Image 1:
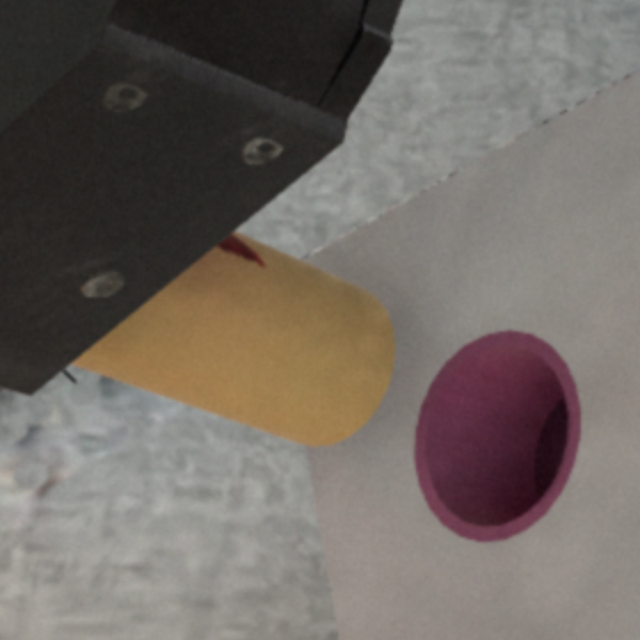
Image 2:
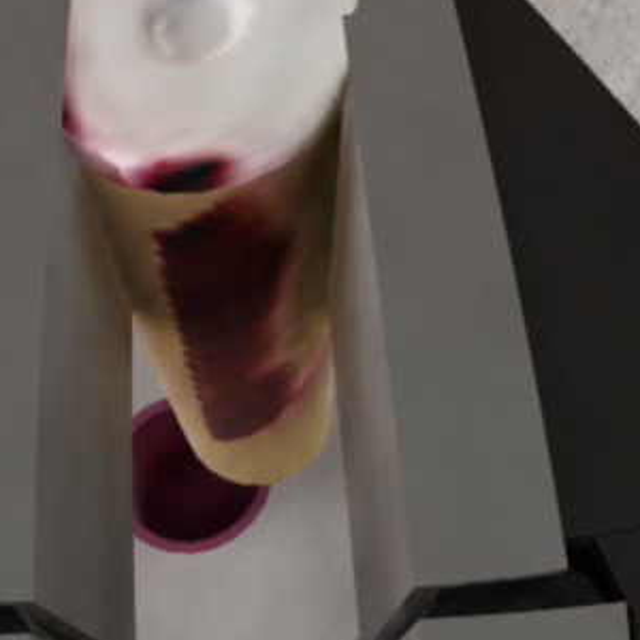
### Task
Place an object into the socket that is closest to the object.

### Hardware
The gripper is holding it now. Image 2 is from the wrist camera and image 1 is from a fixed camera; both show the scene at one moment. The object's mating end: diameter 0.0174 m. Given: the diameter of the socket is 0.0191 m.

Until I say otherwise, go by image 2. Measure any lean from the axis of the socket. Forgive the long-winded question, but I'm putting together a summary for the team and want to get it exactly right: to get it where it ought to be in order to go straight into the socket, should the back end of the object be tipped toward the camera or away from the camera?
Away
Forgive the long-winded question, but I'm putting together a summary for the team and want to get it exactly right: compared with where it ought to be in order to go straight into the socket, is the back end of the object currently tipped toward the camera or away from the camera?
Toward
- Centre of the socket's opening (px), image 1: (495, 435)
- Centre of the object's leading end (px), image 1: (331, 365)
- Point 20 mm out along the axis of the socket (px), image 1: (365, 404)
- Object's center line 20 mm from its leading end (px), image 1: (198, 314)
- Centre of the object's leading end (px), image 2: (257, 414)
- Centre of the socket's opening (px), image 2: (188, 471)
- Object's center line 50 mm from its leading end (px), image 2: (222, 210)
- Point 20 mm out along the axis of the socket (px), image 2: (165, 417)
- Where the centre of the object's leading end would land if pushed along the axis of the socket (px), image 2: (265, 458)
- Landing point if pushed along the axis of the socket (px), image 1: (434, 391)
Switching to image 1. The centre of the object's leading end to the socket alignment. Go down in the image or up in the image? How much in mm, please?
Down, 3 mm
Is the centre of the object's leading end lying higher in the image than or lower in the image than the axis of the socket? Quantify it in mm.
Higher, 3 mm
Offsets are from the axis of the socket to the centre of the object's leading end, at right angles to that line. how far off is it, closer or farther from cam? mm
farther, 10 mm
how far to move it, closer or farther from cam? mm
closer, 10 mm
